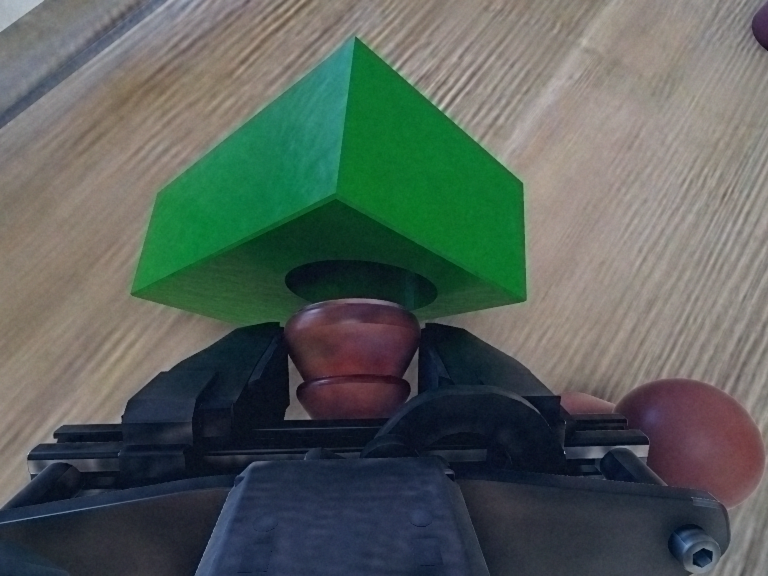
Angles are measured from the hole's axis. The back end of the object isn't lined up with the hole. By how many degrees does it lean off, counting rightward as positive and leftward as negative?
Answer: +7°

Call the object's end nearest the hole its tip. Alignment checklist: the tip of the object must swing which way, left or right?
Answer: right

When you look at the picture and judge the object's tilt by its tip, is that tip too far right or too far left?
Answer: The tip is too far left.

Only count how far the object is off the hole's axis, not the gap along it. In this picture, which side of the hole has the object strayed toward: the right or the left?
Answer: It has strayed toward the left.

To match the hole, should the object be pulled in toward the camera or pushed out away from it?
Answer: Pulled in

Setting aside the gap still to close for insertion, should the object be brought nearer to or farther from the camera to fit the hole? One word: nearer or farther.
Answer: nearer
